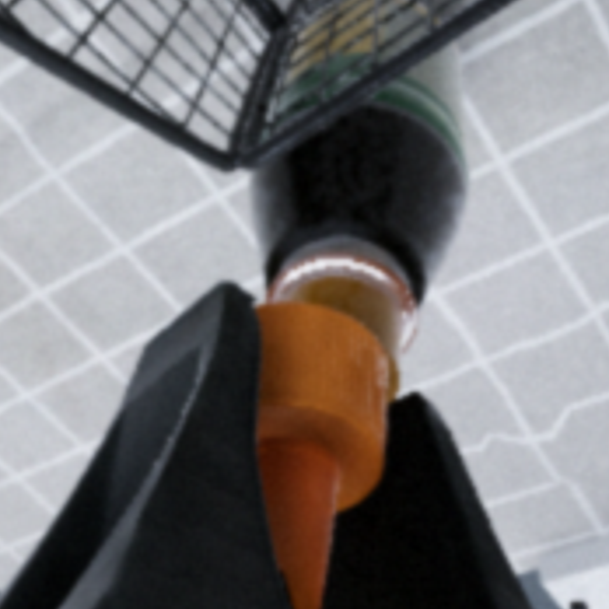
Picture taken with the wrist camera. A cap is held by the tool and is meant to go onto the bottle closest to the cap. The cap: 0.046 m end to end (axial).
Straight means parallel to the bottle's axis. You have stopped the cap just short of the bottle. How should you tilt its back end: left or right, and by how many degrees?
Left, 4.3°
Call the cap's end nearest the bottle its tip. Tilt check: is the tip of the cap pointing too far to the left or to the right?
left
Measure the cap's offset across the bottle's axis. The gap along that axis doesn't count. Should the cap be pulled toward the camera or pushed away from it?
pushed
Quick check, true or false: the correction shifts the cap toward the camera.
False
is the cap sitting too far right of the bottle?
no
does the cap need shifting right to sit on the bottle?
yes
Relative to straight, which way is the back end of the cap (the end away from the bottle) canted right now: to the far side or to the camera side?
Far side
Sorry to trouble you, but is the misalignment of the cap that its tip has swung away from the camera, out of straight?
No
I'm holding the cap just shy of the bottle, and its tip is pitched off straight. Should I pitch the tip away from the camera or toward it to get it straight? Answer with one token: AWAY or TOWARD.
AWAY
